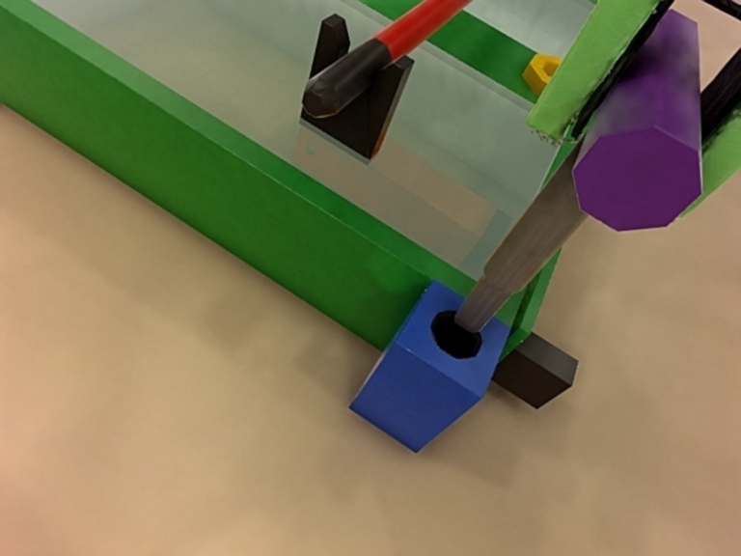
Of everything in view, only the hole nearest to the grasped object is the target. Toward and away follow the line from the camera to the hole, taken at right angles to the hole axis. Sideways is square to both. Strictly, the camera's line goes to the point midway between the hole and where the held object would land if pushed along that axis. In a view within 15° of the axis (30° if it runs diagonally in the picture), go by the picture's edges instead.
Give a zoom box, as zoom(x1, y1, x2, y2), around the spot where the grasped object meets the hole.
zoom(380, 230, 540, 390)
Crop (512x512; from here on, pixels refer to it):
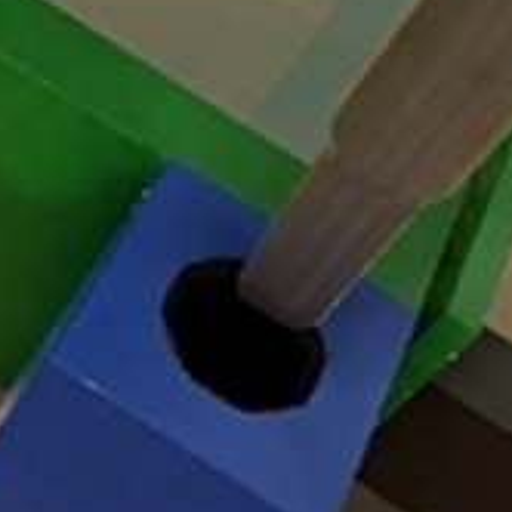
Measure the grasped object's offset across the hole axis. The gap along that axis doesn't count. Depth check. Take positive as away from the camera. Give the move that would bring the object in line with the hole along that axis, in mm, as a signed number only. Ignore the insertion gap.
-4.4
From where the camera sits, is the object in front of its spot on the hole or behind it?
behind
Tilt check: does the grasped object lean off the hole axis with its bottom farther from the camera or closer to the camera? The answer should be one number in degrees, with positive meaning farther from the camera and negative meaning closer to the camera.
-3
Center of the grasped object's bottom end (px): (275,292)
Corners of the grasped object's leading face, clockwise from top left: (254,248), (319,289), (296,339), (229,296)
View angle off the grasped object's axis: 45 deg
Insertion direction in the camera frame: [-0.29, 0.57, 0.77]
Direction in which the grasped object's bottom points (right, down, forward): [-0.31, 0.61, 0.73]
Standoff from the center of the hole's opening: 0.0018 m
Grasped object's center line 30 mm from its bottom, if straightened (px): (448,94)
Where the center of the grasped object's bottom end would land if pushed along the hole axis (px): (266,302)
